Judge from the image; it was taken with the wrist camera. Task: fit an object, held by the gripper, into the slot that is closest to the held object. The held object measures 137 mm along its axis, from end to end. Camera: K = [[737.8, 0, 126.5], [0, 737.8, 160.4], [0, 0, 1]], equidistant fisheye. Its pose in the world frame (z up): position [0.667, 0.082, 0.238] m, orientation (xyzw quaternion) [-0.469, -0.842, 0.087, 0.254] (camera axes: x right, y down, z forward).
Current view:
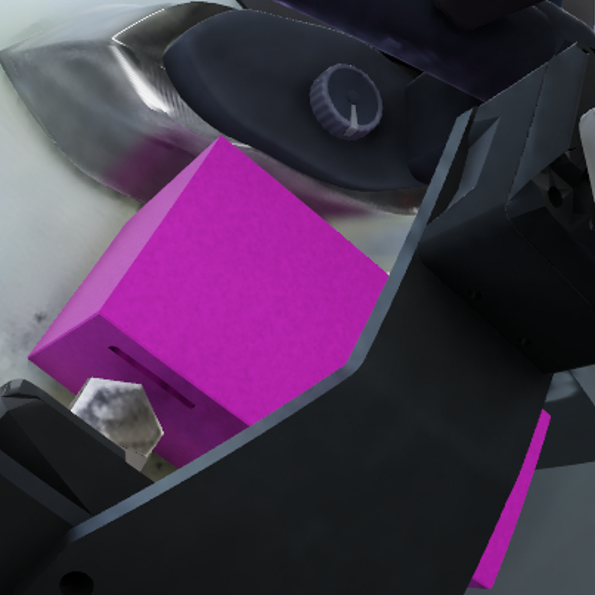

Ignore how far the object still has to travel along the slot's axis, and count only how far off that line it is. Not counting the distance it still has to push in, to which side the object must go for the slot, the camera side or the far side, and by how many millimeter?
To the camera side, 5.5 mm.

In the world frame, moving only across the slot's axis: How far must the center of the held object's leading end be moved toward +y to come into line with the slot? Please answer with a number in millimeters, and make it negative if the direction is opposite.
0.5

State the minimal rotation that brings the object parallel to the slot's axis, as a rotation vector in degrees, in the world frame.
[0, 3, 0]

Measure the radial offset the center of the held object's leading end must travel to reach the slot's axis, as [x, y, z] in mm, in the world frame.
[0.1, 0.5, 5.8]

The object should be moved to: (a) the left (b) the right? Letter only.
b

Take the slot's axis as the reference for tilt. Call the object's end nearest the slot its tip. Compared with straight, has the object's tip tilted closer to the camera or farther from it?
Farther from the camera.
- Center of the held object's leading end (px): [139, 385]
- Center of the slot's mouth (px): [153, 377]
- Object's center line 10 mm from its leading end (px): [120, 415]
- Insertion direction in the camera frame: [0.52, -0.68, 0.52]
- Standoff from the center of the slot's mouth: 1.9 mm
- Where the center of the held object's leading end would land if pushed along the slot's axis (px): [143, 379]
